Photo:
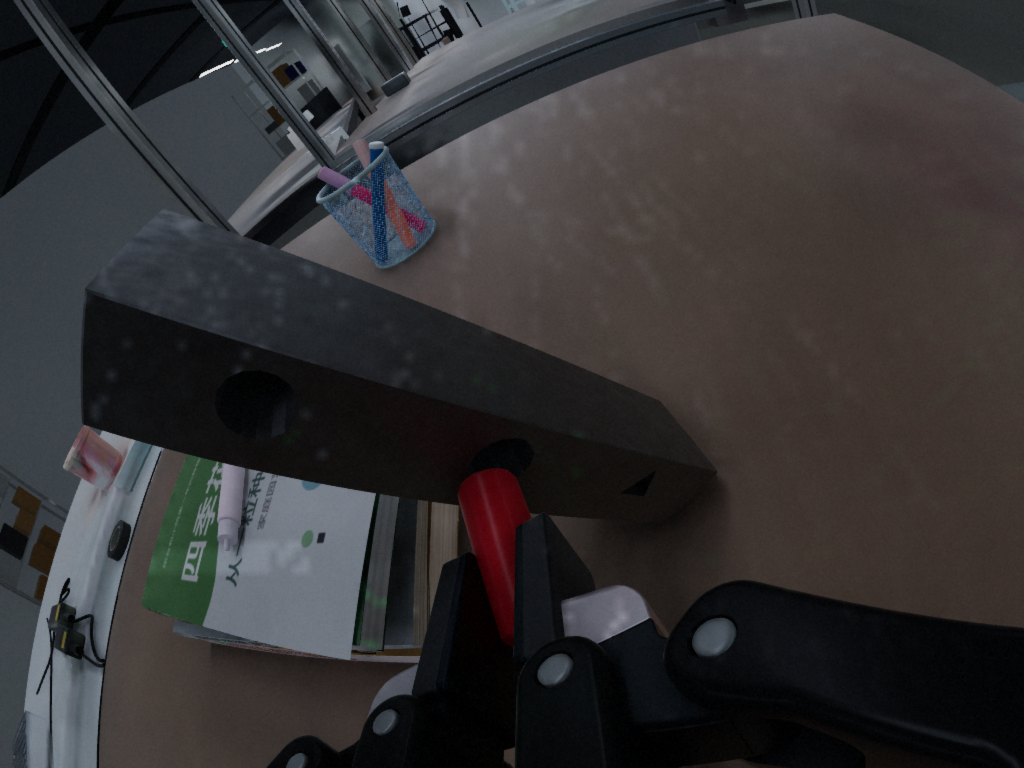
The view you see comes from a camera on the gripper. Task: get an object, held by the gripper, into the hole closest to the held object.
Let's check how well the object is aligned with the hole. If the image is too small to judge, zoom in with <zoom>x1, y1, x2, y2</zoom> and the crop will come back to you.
<zoom>340, 390, 570, 620</zoom>
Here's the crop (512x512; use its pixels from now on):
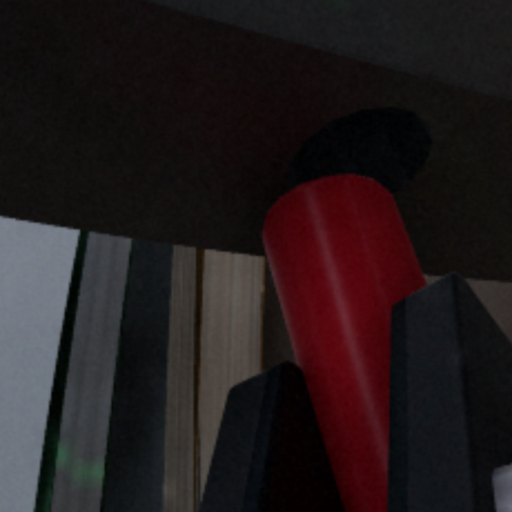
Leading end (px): [325, 211]
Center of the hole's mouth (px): [361, 162]
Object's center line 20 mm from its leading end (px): [377, 368]
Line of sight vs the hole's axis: 53°
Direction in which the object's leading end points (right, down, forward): [-0.29, -0.64, 0.71]
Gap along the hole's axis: 4.4 mm
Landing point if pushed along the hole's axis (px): [313, 181]
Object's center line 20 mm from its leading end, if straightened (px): [387, 362]
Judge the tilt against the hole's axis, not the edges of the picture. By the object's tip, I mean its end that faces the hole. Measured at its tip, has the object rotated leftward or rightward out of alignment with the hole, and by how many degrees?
Rightward, 3°
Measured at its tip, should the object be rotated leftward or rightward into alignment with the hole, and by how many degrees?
Leftward, 3°
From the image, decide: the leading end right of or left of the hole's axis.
Left
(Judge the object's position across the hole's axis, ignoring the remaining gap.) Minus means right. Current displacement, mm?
5.8 mm
